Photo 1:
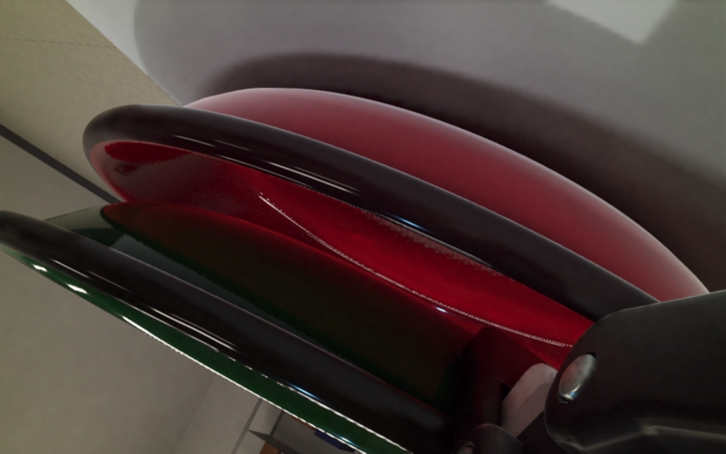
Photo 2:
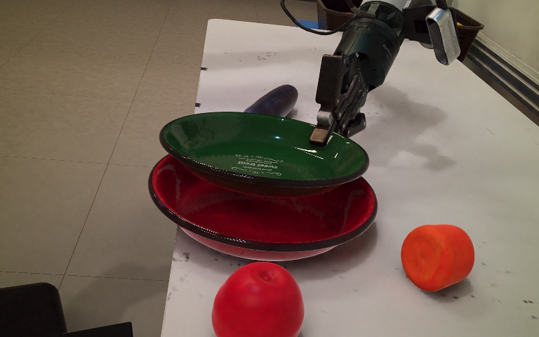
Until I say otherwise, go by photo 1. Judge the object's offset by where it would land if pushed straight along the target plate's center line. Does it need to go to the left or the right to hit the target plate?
right
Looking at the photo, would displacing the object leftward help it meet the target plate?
No
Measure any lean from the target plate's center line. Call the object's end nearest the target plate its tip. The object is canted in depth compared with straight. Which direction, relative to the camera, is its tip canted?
Away from the camera
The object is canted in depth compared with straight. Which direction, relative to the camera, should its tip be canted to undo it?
Toward the camera
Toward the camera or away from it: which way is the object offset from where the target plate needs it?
Toward
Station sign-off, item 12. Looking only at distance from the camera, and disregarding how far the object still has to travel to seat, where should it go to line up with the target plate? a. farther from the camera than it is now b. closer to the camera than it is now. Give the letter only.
a
